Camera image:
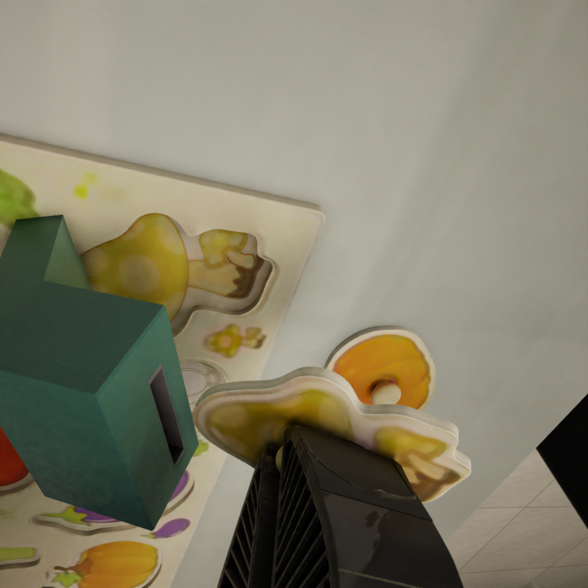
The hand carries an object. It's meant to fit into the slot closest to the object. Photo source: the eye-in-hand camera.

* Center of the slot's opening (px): (168, 419)
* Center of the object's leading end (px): (194, 416)
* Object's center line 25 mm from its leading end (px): (290, 433)
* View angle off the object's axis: 70.3°
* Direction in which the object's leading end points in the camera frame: [-0.97, -0.12, 0.19]
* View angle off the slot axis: 65.8°
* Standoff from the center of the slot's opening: 5.5 mm
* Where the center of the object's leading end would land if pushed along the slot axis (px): (175, 411)

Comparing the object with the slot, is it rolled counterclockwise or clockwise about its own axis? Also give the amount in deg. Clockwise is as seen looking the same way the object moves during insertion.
2.0° counterclockwise

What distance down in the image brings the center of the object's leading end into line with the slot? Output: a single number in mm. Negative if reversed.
2.3

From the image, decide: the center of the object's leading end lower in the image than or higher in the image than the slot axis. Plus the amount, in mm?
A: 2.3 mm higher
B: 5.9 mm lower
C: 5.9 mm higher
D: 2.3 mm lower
A

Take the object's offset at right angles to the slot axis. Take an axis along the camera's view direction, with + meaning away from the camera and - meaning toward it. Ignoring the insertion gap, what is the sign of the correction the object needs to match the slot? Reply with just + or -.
-

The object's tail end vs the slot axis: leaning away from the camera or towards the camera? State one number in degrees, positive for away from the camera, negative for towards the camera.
1.9

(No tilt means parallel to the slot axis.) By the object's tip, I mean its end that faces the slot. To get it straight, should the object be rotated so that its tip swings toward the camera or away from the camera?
Away from the camera

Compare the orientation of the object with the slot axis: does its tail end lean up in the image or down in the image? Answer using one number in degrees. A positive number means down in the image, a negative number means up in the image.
-4.0
